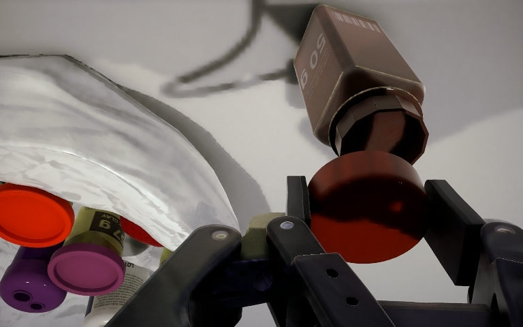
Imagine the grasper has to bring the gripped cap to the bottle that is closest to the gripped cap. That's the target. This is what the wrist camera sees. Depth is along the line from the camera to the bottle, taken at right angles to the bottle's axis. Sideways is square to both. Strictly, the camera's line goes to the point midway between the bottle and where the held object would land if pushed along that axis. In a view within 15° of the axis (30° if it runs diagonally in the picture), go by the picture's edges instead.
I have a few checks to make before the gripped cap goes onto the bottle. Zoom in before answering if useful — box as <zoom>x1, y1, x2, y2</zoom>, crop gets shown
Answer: <zoom>250, 50, 510, 310</zoom>
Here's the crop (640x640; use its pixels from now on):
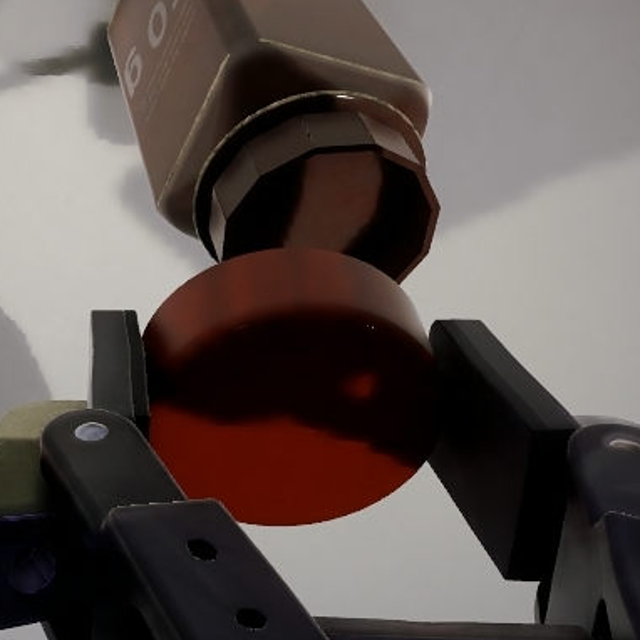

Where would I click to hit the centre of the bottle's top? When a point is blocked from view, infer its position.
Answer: (329, 237)

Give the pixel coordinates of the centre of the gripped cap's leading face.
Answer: (277, 364)

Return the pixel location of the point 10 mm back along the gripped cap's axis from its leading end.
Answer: (287, 407)

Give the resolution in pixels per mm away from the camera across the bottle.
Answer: 4.4

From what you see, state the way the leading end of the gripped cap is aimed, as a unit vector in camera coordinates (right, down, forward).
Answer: [0.05, -0.57, 0.82]

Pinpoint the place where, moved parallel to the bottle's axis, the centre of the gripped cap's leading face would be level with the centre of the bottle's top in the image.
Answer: (239, 260)

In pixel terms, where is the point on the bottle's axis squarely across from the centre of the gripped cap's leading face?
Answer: (379, 340)

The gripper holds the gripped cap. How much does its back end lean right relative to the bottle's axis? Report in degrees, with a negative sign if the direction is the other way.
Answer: -4

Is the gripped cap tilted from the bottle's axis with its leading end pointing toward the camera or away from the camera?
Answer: away
